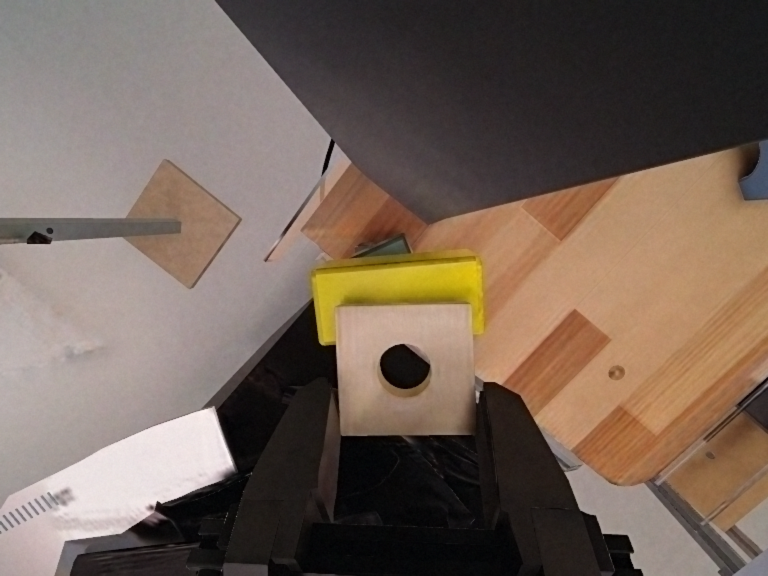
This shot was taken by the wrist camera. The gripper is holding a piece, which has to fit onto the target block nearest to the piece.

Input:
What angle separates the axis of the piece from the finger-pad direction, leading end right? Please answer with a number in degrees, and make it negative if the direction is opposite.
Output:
0
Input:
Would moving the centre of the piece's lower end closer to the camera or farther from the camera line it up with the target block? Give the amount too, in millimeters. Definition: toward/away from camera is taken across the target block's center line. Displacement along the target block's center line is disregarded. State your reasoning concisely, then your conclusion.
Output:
Leading end at (405, 362), target block at (397, 302)
Gap along the axis ≈ 5.9 mm
Pushed straight on, it lands at (405, 356)
Its miss has a component of 53.5 px farther from the camera
Scale that way ≈ 2.72 px/mm
Offset = 53.5 / 2.72 = 19.7 mm
So: 19.7 mm closer
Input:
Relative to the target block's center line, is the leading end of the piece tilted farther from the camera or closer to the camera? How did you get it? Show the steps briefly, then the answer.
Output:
Leading end at (405, 362)
10 mm back along its center line: (404, 369)
If it were straight, that would be at (405, 374)
The difference has a component of 4.5 px closer to the camera
At about 2.96 px/mm, that's 4.5 / 2.96 = 1.5 mm
Its tail end leans asin(1.5 / 10) = 9° that way, so its leading end points farther from the camera
So: Farther
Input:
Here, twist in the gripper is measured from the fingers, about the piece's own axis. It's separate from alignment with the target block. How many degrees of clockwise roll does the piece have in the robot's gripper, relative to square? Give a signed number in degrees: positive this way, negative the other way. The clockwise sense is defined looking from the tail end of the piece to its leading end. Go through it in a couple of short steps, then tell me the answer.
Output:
Across its leading end, its midline runs from (342, 364) to (470, 361)
Square in the fingers, that would run from (342, 362) to (470, 362)
So it's rolled about 1° counterclockwise
So: -1
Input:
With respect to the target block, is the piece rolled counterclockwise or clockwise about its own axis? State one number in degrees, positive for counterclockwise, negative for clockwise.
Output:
-2
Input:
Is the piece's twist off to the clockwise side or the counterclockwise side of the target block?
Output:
clockwise
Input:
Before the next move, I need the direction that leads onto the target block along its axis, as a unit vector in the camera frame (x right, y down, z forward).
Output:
[0.06, -0.18, 0.98]
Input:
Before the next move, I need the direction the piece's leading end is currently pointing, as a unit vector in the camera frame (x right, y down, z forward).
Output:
[0.08, -0.03, 1.00]
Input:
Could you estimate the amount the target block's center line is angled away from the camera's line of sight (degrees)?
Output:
13
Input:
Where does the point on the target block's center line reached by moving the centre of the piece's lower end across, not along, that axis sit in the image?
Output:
(397, 306)
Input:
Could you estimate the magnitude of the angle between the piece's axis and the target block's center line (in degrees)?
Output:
9
